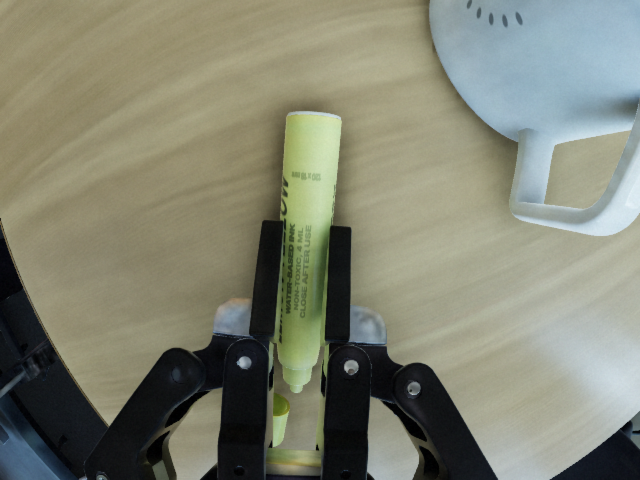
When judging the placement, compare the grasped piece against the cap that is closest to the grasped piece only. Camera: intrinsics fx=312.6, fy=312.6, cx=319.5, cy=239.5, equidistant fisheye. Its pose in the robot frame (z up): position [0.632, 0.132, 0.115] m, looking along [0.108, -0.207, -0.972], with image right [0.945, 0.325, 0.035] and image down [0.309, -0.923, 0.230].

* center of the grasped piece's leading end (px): (295, 392)
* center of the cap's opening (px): (272, 403)
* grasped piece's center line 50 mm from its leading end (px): (301, 290)
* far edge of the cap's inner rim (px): (275, 394)
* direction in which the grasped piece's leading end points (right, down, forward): [-0.08, 0.97, 0.25]
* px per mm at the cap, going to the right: 2.2
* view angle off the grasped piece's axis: 47°
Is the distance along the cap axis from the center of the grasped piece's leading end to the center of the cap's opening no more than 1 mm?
no
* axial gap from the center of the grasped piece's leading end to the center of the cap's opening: 8 mm
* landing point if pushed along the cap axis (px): (291, 405)
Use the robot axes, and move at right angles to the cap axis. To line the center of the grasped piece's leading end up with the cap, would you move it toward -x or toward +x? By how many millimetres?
-x, 9 mm
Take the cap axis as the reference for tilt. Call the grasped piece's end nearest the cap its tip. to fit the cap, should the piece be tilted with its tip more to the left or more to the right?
left
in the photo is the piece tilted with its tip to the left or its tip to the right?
right
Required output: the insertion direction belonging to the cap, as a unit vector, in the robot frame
[0.07, -1.00, 0.00]
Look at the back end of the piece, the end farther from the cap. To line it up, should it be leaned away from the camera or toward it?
Away
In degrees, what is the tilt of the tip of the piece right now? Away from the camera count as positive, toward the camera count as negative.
+3°
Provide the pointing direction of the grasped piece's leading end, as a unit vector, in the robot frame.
[0.25, -0.97, -0.02]
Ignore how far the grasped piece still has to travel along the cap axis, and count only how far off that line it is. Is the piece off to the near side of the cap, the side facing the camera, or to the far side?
far
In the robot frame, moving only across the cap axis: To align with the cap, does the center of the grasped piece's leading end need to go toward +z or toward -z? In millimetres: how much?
+z, 1 mm
